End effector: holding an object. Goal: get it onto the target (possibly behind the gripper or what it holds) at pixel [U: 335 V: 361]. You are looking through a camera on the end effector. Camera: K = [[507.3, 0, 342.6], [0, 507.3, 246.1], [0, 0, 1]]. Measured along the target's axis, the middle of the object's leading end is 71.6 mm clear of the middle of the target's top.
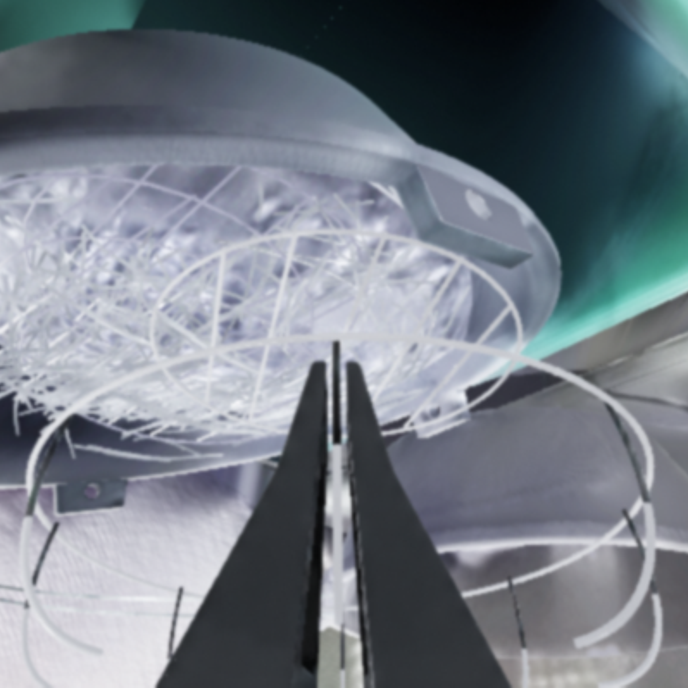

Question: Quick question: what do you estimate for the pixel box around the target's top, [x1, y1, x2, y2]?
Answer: [149, 232, 521, 437]

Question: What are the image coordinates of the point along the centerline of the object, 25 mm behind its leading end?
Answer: (339, 585)

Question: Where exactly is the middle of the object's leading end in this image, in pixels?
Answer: (339, 517)

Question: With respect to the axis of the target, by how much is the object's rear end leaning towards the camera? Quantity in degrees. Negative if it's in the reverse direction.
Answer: 5.7

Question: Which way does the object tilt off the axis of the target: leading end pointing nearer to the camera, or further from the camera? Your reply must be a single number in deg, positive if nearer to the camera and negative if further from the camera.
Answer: -5.7

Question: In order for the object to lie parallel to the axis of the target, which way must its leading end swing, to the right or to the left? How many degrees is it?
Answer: right, 1.2°

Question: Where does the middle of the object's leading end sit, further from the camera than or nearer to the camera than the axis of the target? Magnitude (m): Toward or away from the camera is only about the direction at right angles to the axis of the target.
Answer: further, 0.008 m

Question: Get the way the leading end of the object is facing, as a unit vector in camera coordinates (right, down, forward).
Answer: [-0.01, -0.65, 0.76]

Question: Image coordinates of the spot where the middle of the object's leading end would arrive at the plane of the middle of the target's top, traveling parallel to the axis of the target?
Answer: (341, 369)

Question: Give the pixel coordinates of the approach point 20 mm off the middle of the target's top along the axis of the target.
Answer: (334, 397)
